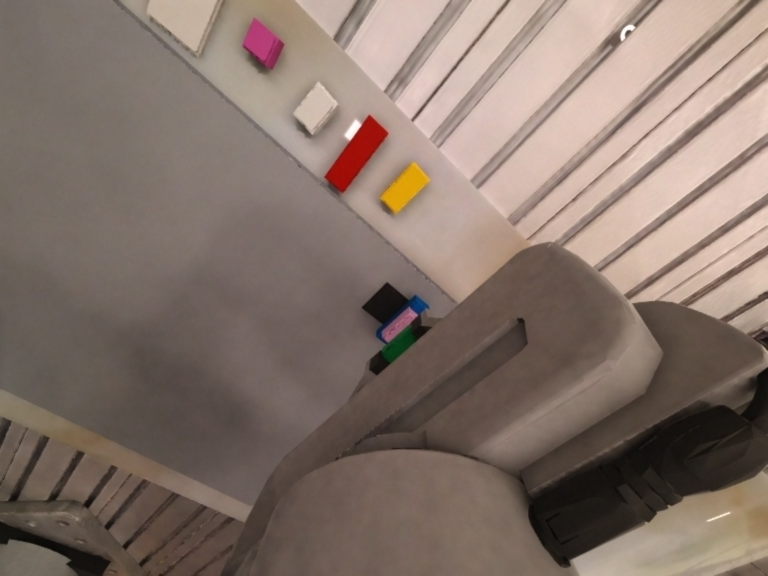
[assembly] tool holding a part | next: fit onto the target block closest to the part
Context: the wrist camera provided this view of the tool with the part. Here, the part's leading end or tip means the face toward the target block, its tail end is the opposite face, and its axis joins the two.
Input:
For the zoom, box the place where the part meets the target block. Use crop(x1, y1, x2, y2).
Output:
crop(360, 270, 460, 370)
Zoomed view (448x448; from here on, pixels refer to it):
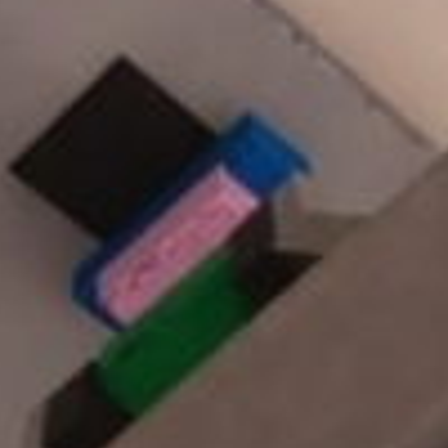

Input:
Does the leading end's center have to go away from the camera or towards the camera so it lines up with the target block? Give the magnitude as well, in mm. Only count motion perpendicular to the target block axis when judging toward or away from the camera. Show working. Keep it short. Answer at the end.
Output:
Leading end at (205, 321), target block at (192, 281)
Gap along the axis ≈ 20.6 mm
Pushed straight on, it lands at (200, 250)
Its miss has a component of 31.1 px towards the camera
Scale that way ≈ 4.83 px/mm
Offset = 31.1 / 4.83 = 6.4 mm
Final answer: 6.4 mm away

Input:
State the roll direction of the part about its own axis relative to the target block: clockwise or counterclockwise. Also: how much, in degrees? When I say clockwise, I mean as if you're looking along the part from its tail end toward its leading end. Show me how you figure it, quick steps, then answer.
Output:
Across its leading end, its midline runs from (170, 287) to (240, 356)
Matched to the target block, that would run from (169, 287) to (241, 355)
So it's rolled about 1° clockwise
Final answer: 1° clockwise

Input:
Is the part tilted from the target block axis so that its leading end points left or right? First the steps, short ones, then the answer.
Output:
Leading end at (205, 321)
10 mm back along its center line: (200, 351)
If it were straight, that would be at (208, 361)
The difference has a component of 7.5 px left
At about 6.62 px/mm, that's 7.5 / 6.62 = 1.1 mm
Its tail end leans asin(1.1 / 10) = 6° that way, so its leading end points right
Final answer: Right

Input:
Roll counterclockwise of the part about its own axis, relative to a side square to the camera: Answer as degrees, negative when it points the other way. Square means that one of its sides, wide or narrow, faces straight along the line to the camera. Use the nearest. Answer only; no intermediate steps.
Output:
-36

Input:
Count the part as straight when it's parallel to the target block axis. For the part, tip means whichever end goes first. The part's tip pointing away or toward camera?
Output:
away
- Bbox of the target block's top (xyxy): [105, 204, 281, 354]
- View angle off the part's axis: 26°
